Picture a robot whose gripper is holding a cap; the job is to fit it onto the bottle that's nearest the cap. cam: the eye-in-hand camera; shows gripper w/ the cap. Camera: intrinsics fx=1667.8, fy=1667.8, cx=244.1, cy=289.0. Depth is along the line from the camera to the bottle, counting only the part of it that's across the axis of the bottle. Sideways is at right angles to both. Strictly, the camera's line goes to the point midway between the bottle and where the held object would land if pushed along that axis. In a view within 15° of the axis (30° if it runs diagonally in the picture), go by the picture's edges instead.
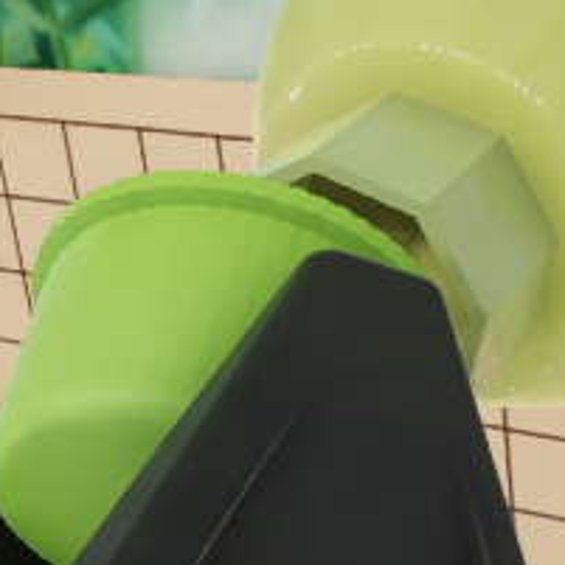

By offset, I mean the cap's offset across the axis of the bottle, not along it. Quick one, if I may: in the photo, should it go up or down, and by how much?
Down, 4.6 mm
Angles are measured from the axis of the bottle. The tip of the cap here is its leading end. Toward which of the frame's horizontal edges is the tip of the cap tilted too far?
Toward the top edge
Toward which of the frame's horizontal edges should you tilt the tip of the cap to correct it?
Toward the bottom edge
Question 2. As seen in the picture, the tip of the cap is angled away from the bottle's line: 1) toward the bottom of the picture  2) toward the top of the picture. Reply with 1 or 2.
2
